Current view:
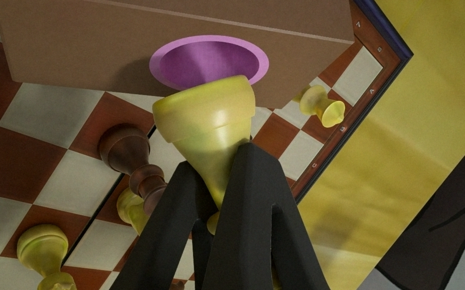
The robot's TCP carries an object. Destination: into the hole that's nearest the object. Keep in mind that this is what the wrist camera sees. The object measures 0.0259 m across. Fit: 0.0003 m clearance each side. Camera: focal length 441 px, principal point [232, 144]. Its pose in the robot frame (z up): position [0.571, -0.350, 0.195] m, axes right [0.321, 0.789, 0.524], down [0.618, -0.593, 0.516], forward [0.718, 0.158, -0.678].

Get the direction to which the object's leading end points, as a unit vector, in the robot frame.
[-0.73, 0.31, -0.60]
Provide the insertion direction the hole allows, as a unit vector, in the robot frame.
[-0.37, 0.58, -0.73]
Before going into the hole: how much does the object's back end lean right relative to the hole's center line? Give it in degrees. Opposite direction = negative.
17
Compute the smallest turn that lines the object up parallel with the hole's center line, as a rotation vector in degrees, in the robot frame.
[7, -19, -19]
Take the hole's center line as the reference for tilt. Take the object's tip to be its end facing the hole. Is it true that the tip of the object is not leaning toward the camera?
No
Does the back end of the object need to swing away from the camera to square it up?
No
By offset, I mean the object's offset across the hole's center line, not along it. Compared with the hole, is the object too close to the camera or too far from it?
Too close
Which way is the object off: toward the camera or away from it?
Toward the camera, 4.2 mm.
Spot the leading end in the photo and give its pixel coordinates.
[198, 89]
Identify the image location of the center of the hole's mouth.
[209, 68]
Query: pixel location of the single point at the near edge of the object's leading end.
[203, 83]
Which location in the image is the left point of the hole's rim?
[159, 68]
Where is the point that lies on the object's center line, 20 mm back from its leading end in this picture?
[223, 164]
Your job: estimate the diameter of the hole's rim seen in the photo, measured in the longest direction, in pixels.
100 px
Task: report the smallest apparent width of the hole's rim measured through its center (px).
49 px
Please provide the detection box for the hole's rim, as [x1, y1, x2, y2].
[159, 41, 259, 90]
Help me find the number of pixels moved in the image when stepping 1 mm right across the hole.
3.8
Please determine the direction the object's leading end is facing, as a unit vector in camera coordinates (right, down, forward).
[-0.31, -0.95, -0.07]
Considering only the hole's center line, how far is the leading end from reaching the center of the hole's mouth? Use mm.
8.3 mm
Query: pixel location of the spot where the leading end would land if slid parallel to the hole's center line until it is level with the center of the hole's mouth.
[198, 60]
